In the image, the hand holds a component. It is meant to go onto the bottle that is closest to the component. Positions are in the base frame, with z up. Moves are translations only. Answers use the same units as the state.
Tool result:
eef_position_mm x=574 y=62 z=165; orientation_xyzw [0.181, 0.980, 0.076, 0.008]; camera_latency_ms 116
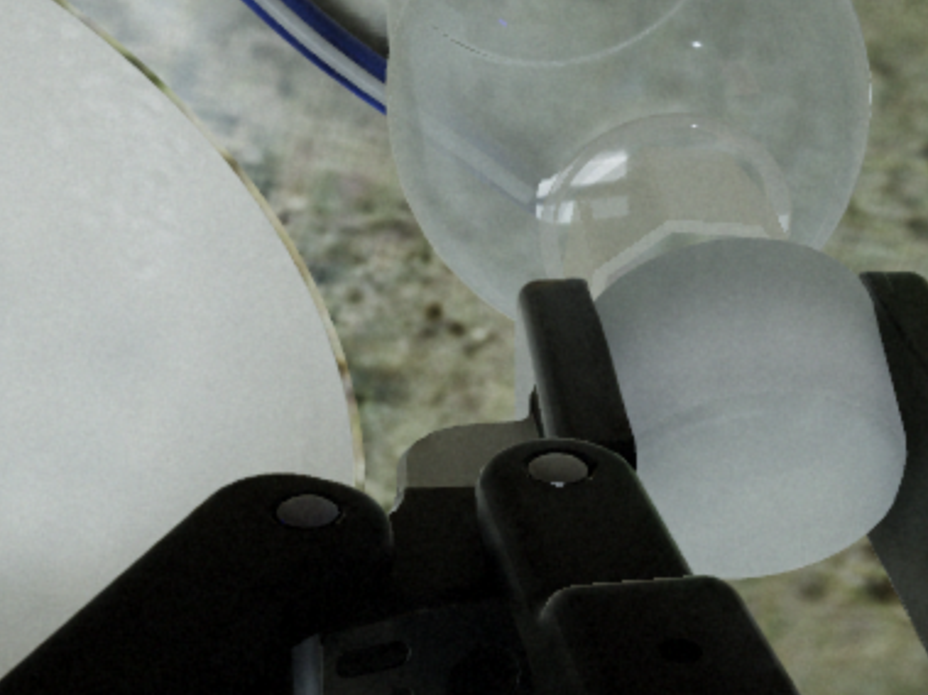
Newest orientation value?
[0.181, 0.980, 0.076, 0.008]

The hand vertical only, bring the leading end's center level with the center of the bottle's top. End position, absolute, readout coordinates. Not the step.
x=574 y=62 z=155
